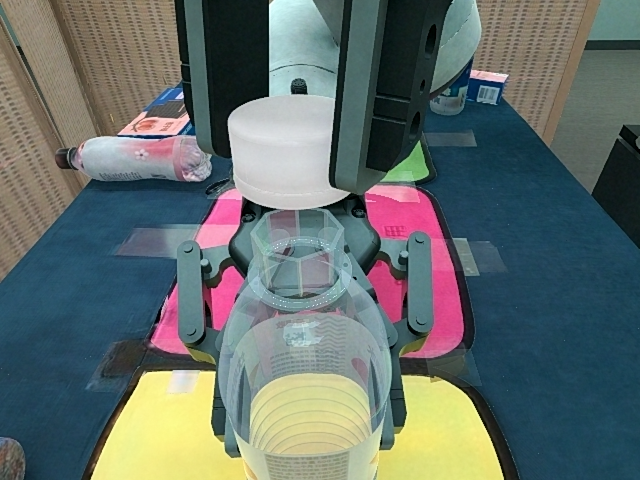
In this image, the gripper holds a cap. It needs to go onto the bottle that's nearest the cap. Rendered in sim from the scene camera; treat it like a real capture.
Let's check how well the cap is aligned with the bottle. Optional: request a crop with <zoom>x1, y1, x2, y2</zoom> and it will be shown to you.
<zoom>180, 90, 400, 310</zoom>
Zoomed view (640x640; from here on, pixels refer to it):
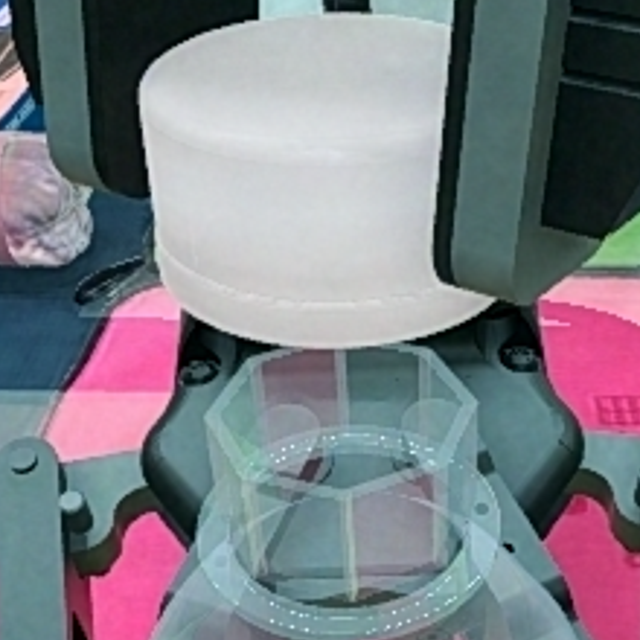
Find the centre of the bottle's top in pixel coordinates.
x=341, y=408
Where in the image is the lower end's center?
x=339, y=254
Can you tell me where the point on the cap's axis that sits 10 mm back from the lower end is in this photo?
x=335, y=149
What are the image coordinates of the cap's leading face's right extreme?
x=516, y=247
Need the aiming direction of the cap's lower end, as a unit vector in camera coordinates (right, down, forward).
[0.00, 0.80, 0.59]
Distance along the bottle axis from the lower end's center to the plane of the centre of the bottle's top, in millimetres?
16 mm
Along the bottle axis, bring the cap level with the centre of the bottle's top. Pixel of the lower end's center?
x=349, y=399
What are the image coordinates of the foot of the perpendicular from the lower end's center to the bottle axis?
x=332, y=262
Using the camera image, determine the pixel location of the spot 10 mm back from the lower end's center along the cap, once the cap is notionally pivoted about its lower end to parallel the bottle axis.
x=333, y=151
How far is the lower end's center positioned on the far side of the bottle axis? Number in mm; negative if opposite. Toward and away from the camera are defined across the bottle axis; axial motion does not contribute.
1
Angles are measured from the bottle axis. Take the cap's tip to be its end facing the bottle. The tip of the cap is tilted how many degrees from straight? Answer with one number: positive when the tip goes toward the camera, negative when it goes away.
+2°
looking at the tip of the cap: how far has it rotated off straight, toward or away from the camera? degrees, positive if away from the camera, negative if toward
-2°
